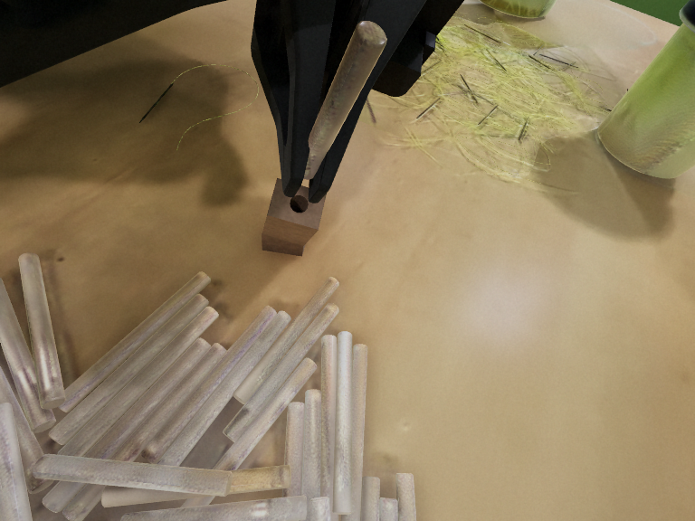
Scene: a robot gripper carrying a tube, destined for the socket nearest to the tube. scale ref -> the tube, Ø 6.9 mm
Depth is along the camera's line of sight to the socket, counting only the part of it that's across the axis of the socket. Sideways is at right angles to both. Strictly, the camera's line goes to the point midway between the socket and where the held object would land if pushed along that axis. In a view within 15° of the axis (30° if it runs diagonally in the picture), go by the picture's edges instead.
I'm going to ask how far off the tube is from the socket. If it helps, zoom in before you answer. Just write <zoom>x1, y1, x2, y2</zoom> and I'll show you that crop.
<zoom>240, 80, 390, 230</zoom>
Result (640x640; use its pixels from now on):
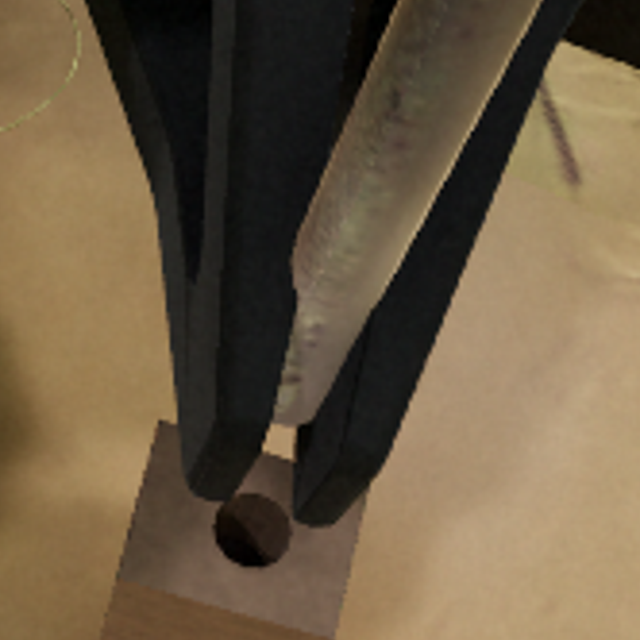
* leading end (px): [280, 390]
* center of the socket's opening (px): [252, 530]
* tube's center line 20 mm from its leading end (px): [355, 234]
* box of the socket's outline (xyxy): [213, 493, 291, 568]
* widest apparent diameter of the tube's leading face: 89 px
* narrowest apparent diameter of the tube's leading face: 71 px
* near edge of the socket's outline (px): [236, 564]
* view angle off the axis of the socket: 20°
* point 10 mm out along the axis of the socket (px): [270, 497]
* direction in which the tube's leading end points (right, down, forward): [-0.36, 0.30, 0.89]
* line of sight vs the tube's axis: 35°
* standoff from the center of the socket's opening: 28.3 mm
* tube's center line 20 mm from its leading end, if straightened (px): [333, 273]
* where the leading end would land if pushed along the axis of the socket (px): [228, 504]
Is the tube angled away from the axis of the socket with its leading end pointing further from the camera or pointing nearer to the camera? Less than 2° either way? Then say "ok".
nearer
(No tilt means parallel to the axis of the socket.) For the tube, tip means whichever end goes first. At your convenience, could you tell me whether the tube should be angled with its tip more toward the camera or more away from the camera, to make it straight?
Away
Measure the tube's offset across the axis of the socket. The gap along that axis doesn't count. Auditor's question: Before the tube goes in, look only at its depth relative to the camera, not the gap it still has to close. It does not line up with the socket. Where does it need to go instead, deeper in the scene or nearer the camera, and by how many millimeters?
Nearer the camera, 1.2 mm
